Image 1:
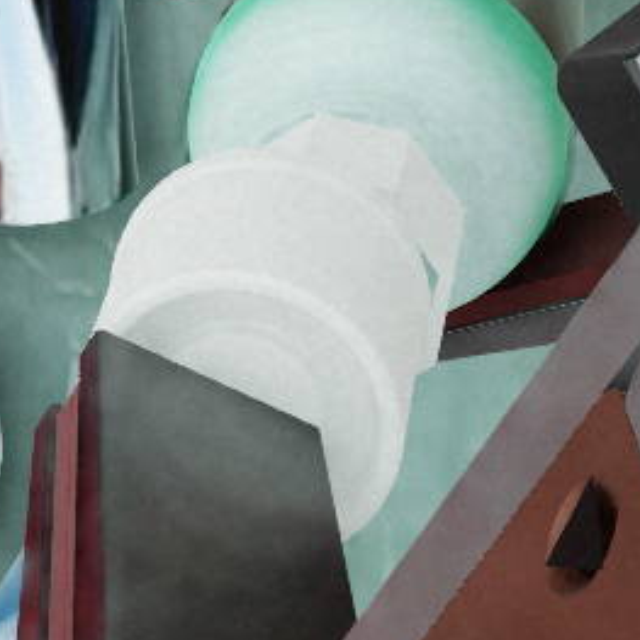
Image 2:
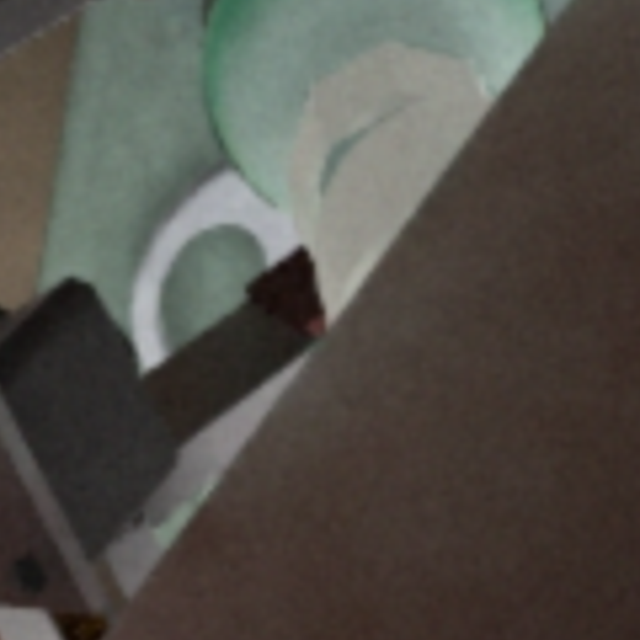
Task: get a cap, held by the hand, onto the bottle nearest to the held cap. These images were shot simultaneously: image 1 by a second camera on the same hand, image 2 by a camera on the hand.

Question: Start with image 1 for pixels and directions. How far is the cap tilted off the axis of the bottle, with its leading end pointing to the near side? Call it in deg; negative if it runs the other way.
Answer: 3

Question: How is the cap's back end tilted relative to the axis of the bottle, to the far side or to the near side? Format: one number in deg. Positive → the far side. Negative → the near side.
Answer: 3
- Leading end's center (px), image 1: (271, 287)
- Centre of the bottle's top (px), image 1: (324, 290)
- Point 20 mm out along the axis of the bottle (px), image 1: (297, 378)
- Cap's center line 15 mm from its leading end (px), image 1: (252, 362)
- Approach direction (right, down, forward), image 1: [0.25, -0.20, 0.95]
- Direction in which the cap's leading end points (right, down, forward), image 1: [0.22, -0.26, 0.94]
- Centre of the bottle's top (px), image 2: (414, 208)
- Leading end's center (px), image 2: (461, 236)
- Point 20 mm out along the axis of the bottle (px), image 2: (435, 293)
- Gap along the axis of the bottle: 3 mm
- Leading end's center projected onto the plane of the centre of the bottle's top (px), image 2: (457, 222)
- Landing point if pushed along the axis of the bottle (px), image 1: (277, 274)

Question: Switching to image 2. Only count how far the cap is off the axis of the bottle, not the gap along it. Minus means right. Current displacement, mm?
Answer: -4 mm
